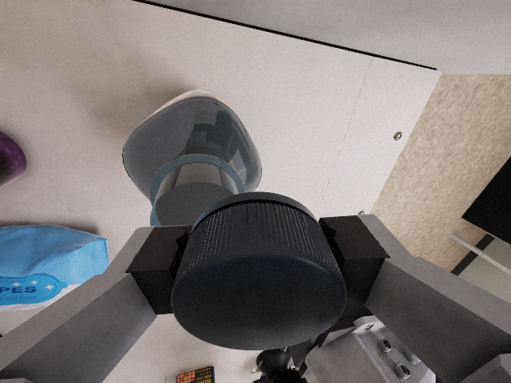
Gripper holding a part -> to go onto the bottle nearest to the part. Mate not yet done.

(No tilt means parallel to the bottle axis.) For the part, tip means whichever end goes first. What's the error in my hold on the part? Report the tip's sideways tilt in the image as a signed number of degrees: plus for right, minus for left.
12°
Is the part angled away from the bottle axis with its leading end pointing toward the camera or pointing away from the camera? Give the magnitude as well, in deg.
Away, 1°
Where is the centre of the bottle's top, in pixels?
(200, 222)
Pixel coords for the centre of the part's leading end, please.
(256, 247)
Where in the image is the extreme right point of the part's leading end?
(321, 243)
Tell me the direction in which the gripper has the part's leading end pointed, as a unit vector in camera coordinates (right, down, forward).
[-0.03, -0.51, 0.86]
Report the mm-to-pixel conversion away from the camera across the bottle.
2.2
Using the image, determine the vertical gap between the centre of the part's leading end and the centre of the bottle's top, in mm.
17 mm
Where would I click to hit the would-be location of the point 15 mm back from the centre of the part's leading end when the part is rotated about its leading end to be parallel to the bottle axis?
(272, 294)
